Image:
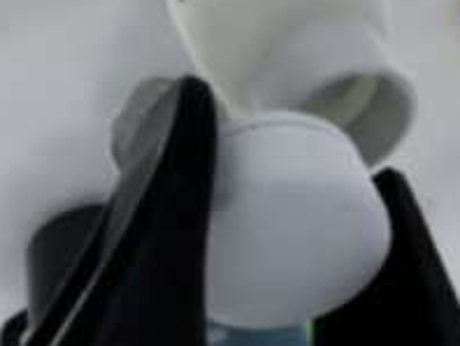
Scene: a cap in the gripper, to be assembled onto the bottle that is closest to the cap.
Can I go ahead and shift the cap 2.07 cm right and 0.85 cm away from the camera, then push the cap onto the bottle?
Not yet. Tilt the cap's back end 10 degrees away from the camera, pivoting on its leading end. Then make that move, and guide it straight on.
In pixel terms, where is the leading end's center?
(267, 198)
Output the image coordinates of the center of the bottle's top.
(347, 131)
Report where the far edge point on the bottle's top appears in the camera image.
(362, 175)
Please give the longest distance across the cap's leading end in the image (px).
201
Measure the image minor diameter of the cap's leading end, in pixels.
151
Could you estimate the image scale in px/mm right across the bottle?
4.6
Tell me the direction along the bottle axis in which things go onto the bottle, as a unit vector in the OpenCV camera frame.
[-0.30, -0.74, 0.60]
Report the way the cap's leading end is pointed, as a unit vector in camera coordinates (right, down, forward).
[-0.22, -0.66, 0.72]
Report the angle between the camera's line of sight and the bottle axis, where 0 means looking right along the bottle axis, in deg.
48
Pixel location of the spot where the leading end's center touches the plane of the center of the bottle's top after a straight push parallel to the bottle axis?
(248, 148)
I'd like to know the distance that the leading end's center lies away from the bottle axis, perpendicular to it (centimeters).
2.24
